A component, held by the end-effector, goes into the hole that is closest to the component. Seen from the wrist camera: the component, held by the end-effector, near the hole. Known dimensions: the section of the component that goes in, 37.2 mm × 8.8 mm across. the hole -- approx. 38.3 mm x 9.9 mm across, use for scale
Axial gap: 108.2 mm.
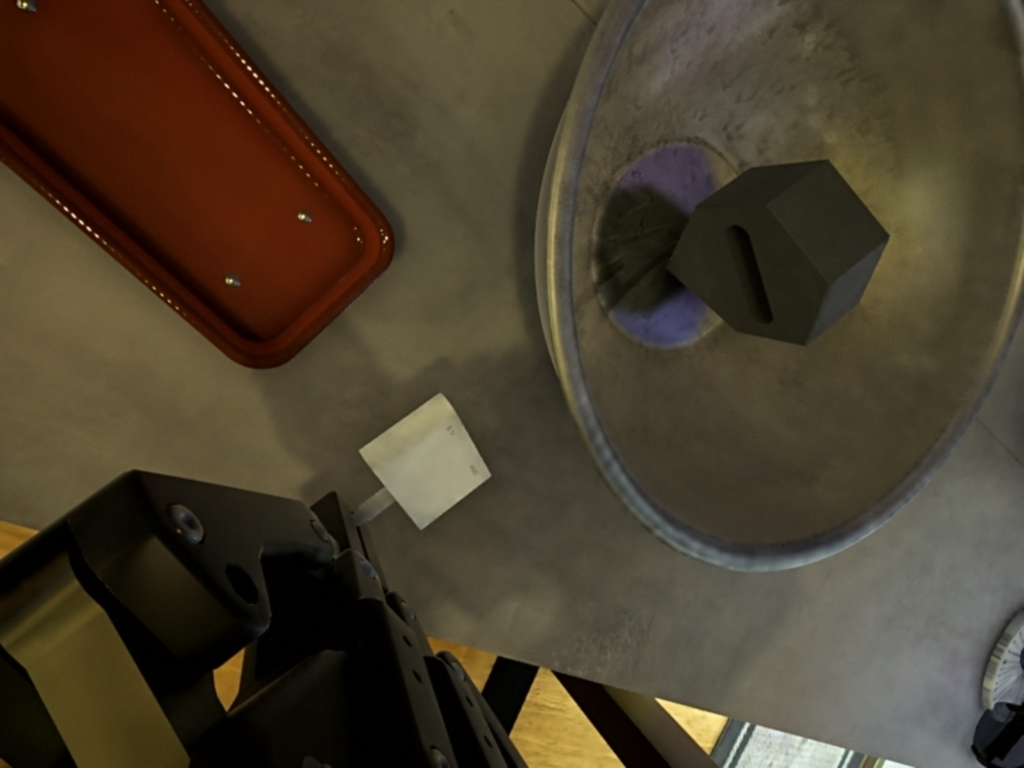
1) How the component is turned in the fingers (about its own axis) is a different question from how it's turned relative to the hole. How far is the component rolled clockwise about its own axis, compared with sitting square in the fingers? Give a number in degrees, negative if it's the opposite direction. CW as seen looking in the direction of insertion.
19

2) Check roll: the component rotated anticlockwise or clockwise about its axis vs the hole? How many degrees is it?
19 degrees clockwise

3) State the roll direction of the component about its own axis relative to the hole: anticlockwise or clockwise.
Clockwise
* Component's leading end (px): [467, 436]
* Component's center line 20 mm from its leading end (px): [410, 478]
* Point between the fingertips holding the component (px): [319, 531]
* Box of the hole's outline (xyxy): [726, 224, 772, 324]
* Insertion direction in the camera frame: [0.79, -0.57, 0.24]
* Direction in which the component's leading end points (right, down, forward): [0.79, -0.58, 0.22]
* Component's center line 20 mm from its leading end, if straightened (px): [410, 478]
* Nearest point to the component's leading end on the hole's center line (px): [493, 472]
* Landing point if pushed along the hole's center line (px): [726, 245]
